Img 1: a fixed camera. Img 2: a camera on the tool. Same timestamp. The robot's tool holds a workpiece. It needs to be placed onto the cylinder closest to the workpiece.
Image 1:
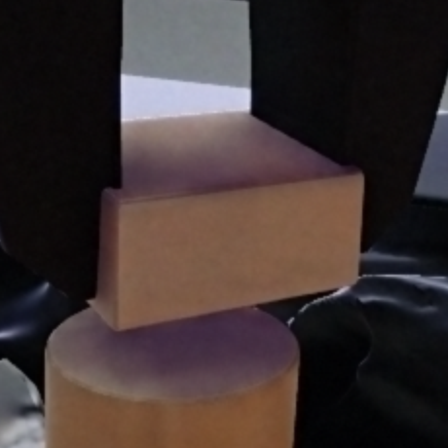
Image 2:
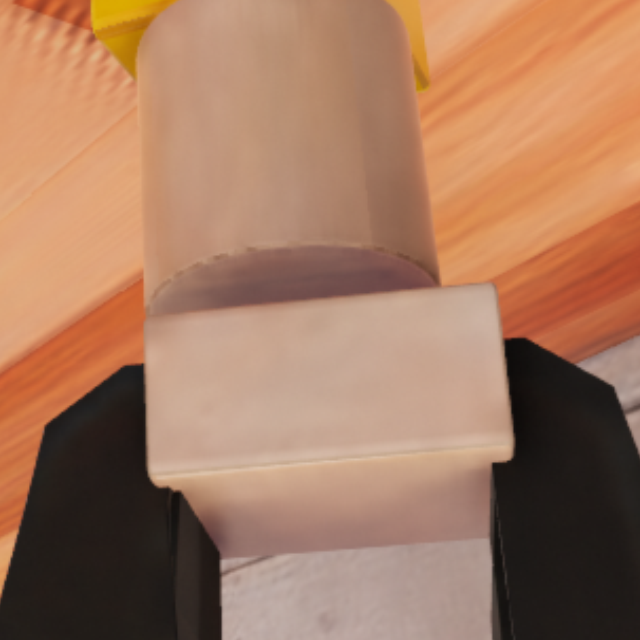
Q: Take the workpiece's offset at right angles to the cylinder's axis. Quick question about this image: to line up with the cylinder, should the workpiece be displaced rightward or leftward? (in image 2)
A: It should be displaced leftward.
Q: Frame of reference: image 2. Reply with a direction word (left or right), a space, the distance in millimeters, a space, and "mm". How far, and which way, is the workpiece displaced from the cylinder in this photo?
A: right 3.4 mm
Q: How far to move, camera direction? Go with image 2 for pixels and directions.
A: 5.3 mm away from the camera.
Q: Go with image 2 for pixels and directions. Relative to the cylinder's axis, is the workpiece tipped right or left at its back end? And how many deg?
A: 1° left
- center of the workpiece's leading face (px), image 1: (189,263)
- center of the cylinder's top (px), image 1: (175,340)
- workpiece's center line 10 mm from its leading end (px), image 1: (191,185)
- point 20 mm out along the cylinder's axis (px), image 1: (182,177)
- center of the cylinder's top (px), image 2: (293,311)
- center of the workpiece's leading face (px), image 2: (333,356)
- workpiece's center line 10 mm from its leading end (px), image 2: (340,460)
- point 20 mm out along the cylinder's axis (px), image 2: (310,509)
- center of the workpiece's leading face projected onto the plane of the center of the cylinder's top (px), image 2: (326,285)
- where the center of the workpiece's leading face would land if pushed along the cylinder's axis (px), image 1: (187,319)
